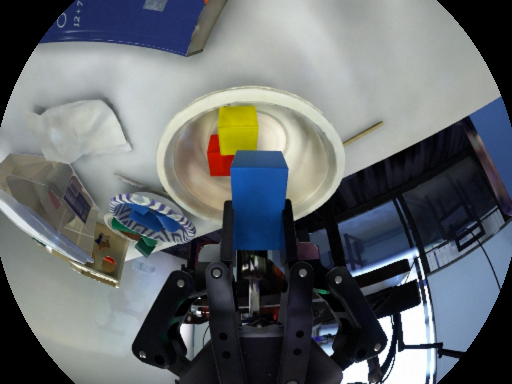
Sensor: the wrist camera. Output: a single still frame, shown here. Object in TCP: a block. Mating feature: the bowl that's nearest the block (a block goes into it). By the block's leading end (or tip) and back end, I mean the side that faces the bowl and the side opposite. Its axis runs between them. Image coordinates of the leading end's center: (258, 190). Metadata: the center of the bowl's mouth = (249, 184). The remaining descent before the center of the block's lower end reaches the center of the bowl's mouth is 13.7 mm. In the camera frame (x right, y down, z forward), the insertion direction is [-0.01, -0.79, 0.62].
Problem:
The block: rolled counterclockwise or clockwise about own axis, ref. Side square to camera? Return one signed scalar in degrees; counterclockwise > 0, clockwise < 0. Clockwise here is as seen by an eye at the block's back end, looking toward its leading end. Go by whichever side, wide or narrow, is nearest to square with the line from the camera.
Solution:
-1

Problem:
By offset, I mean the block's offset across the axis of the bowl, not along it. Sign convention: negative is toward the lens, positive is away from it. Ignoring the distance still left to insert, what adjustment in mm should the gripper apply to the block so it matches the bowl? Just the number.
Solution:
9.1

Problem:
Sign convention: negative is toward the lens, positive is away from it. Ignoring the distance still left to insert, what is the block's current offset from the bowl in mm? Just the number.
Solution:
-9.1

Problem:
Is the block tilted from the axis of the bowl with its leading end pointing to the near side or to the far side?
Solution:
far side

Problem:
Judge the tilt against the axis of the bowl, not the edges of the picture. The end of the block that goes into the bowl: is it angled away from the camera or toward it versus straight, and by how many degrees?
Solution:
Away from the camera, 22°

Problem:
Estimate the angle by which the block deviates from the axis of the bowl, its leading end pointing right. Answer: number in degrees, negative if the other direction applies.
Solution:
+1
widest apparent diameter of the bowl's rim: 171 px
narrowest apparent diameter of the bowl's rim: 123 px
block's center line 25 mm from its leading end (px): (258, 211)
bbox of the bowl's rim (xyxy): [164, 101, 335, 224]
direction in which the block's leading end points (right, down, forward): [0.01, -0.50, 0.87]
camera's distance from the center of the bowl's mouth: 14.6 cm
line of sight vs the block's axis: 29°
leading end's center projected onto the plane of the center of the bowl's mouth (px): (257, 176)
